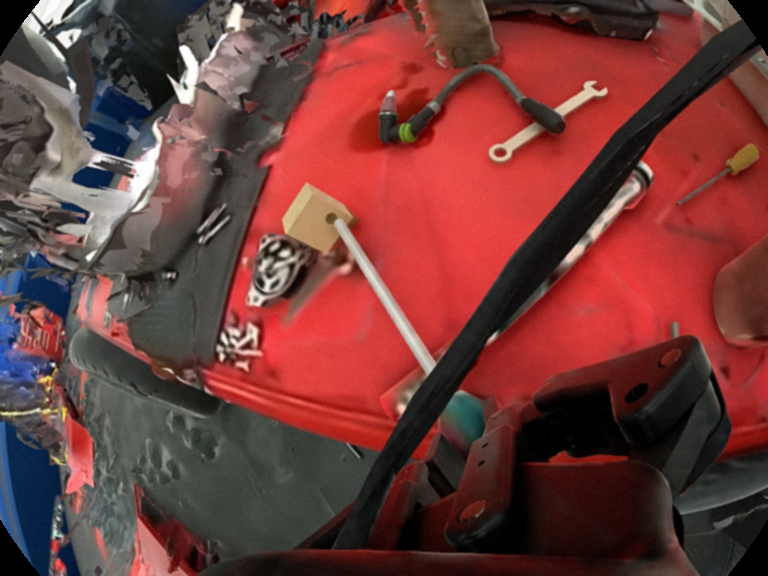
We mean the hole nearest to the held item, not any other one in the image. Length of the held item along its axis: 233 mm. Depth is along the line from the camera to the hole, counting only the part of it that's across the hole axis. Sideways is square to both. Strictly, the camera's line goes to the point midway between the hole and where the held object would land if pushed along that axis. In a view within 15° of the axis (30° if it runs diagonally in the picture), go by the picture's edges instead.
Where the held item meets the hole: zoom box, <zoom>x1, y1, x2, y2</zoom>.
<zoom>280, 170, 380, 270</zoom>
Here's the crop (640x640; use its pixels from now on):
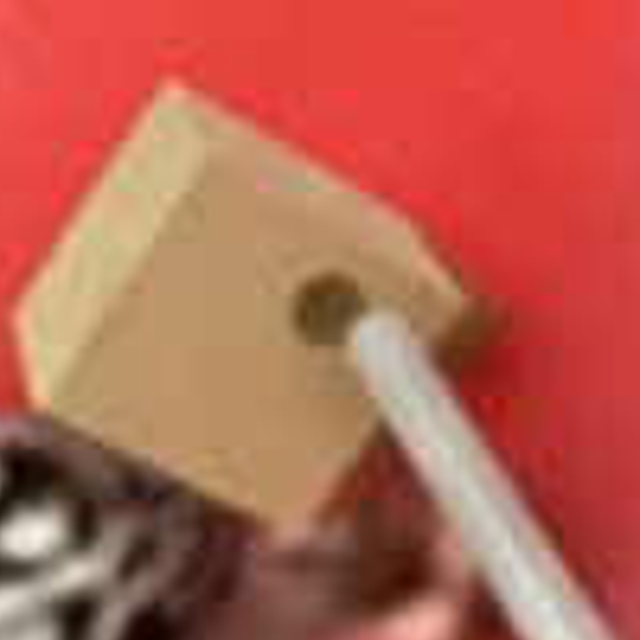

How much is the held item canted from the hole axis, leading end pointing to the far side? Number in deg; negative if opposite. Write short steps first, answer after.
If it were straight, the held item would be seen about 29° from end-on
It's seen about 46° from end-on
Its rear end leans 46 - 29 = 17° to the far side, so its leading end points to the near side
Answer: -17

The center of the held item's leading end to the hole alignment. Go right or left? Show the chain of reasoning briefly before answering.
Leading end at (371, 331), hole at (328, 310)
Gap along the axis ≈ 9.7 mm
Pushed straight in, it lands at (350, 296)
Its miss has a component of 25.9 px right
Scale that way ≈ 9.09 px/mm
Offset = 25.9 / 9.09 = 2.8 mm
Answer: Left

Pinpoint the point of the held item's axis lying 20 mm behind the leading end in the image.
(447, 453)

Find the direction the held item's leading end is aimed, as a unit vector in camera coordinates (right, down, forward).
[-0.47, -0.74, 0.49]

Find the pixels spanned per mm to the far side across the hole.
8.0

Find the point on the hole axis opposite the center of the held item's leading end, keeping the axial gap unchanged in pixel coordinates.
(349, 346)
